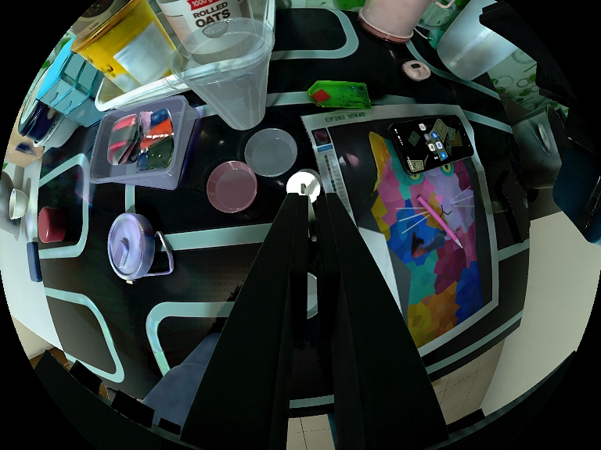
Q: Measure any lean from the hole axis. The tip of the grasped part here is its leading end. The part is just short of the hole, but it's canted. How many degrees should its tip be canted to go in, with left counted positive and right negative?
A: -7°
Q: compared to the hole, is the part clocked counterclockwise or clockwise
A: counterclockwise
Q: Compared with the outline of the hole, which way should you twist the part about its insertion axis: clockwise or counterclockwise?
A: Twist it clockwise.
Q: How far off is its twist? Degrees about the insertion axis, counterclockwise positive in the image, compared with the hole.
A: +10
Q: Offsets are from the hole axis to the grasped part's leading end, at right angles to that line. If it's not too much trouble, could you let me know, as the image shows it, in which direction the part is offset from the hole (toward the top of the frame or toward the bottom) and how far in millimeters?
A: Toward the bottom of the frame, 3.3 mm
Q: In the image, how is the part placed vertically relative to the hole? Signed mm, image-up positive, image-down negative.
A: -3.3 mm
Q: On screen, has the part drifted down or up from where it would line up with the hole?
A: Down
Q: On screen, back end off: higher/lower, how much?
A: Higher, 5°
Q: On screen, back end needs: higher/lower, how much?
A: Lower, 5°
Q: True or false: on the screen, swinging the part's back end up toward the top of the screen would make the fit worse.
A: True
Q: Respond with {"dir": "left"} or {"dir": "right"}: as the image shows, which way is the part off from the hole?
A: {"dir": "right"}
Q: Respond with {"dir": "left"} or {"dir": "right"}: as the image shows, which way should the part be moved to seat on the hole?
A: {"dir": "left"}
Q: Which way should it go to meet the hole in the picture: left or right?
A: Left
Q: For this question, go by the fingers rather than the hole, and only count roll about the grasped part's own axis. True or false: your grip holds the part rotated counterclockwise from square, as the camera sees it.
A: True
